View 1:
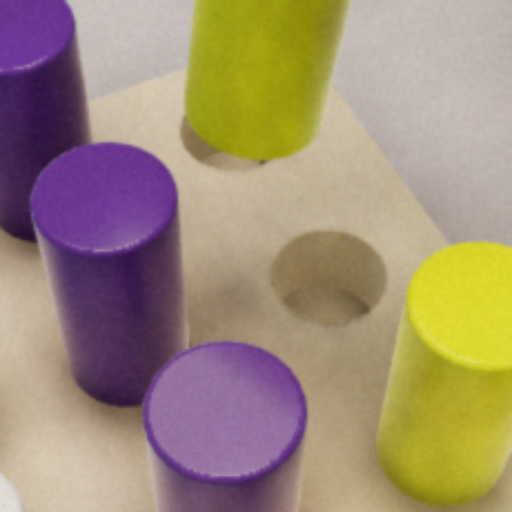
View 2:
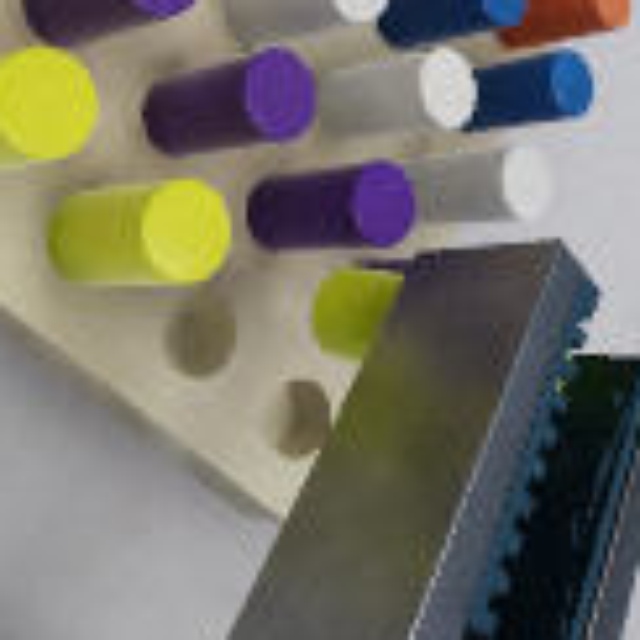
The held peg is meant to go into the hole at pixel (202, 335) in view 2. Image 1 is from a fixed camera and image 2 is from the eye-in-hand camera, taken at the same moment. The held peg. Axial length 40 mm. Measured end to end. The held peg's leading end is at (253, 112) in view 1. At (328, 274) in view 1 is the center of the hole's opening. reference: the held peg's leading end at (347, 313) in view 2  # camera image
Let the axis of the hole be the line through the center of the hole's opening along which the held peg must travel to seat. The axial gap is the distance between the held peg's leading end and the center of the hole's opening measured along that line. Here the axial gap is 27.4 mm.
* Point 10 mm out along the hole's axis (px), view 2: (237, 337)
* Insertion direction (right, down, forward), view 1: [0.01, 0.50, 0.87]

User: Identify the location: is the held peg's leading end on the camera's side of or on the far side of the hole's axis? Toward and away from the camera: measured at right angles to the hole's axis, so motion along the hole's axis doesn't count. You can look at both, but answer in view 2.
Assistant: Far side

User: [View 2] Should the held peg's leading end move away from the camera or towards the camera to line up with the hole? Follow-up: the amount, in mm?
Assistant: 8.3 mm towards
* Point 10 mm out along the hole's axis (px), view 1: (334, 223)
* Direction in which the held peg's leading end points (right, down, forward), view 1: [-0.11, 0.55, 0.83]

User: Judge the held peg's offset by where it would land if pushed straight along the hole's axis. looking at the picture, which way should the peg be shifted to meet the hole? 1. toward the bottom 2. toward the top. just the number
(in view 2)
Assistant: 1

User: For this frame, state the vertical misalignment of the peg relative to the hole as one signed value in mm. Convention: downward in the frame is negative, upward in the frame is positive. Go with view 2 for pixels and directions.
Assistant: +4.4 mm

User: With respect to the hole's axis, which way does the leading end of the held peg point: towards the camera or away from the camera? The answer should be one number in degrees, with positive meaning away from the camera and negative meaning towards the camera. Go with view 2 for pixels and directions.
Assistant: 4
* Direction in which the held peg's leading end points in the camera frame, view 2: [-0.64, 0.02, 0.77]
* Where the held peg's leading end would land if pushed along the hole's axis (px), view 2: (245, 310)
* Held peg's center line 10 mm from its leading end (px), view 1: (266, 33)

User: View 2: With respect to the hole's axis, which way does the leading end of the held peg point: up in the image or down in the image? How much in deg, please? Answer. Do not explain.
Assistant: 7° up

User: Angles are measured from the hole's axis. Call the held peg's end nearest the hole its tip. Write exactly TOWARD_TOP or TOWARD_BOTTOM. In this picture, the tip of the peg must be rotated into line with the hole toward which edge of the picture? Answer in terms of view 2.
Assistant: TOWARD_BOTTOM
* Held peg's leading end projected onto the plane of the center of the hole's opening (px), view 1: (251, 271)
